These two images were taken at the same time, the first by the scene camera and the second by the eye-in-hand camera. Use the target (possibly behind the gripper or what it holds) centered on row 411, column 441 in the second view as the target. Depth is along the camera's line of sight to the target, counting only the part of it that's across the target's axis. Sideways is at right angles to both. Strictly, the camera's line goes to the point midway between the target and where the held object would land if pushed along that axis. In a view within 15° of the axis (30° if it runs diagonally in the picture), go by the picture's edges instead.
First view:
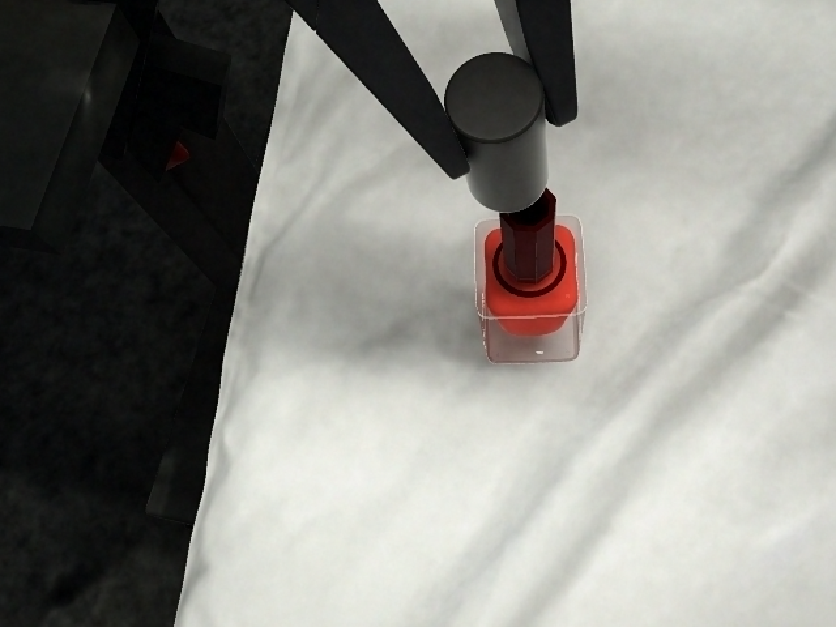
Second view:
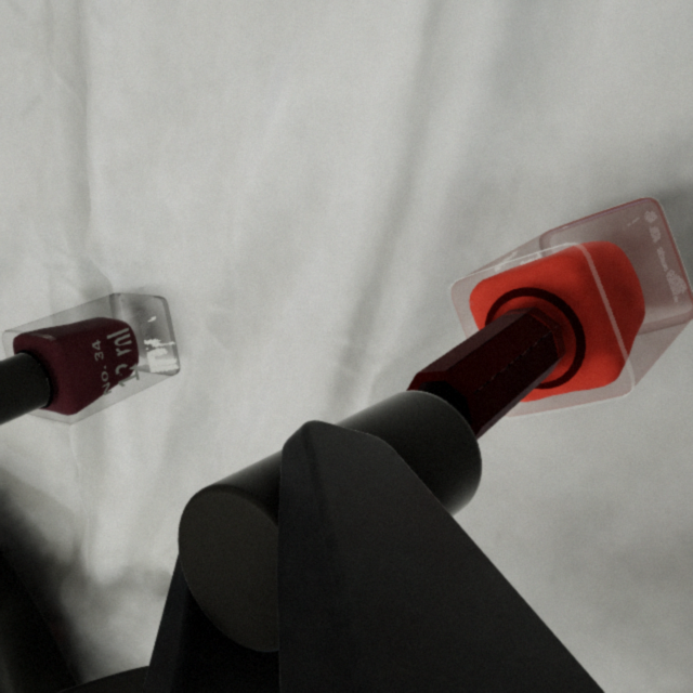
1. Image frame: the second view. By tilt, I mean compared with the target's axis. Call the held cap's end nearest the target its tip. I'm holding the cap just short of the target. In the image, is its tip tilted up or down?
Down
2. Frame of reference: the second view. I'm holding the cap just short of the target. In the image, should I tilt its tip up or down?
Up
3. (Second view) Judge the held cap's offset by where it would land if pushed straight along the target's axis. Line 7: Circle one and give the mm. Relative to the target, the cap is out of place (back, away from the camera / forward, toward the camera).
Forward, toward the camera, 3 mm
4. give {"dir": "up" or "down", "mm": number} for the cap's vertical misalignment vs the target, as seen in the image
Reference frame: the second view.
{"dir": "down", "mm": 3}
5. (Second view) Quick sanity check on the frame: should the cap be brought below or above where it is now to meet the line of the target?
Above
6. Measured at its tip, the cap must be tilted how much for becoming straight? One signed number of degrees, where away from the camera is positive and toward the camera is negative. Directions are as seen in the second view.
-4°
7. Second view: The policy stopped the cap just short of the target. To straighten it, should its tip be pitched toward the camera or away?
Its tip should be pitched toward the camera.
